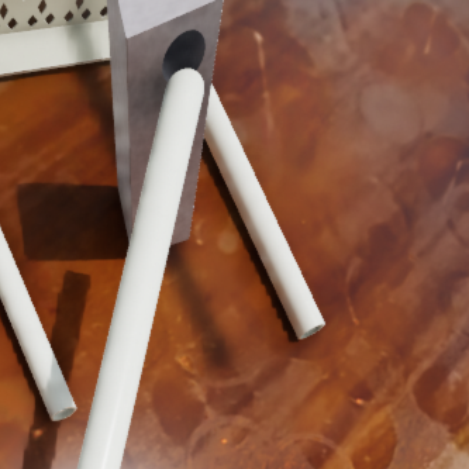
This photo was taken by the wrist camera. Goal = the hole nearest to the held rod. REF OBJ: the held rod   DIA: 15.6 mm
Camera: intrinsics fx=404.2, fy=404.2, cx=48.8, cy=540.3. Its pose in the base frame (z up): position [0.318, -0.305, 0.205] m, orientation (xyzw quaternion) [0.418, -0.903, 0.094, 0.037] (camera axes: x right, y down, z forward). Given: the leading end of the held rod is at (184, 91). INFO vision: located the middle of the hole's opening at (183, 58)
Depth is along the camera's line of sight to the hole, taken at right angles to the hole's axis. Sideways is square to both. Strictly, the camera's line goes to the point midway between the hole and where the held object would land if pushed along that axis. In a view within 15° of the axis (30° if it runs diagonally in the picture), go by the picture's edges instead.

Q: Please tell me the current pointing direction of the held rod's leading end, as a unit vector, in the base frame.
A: [0.59, -0.80, 0.08]

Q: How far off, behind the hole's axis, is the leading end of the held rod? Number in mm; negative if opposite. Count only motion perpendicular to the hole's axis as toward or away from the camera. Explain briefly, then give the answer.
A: Leading end at (184, 91), hole at (183, 58)
Gap along the axis ≈ 9.3 mm
Pushed straight in, it lands at (179, 72)
Its miss has a component of 10.0 px away from the viewer
Scale that way ≈ 2.56 px/mm
Offset = 10.0 / 2.56 = 3.9 mm
Final answer: 3.9

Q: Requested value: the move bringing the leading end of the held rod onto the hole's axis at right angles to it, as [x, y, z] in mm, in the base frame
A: [0.4, 0.6, 4.5]

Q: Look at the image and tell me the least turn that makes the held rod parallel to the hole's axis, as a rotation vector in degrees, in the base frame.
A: [3, 4, 22]

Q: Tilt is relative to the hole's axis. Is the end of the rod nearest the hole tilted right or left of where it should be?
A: right

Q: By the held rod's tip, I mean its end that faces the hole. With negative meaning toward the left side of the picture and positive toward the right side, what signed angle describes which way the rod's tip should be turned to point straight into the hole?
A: -20°

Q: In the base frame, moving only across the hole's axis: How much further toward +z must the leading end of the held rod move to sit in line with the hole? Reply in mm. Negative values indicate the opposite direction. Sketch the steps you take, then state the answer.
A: Move to the right ≈ 2.4 mm, along [-0.40, -0.65, 0.65]
Move away from the viewer ≈ -3.9 mm, along [-0.34, -0.55, -0.76]
z: 2.4 × 0.65 + -3.9 × -0.76 = 4.5 mm
Final answer: 4.5

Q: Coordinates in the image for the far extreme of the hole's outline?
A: (188, 79)

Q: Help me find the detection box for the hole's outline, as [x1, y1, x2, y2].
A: [162, 30, 205, 84]

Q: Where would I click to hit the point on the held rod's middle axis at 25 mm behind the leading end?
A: (172, 145)

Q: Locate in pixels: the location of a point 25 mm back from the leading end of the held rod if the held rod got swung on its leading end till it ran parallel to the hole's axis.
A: (196, 144)
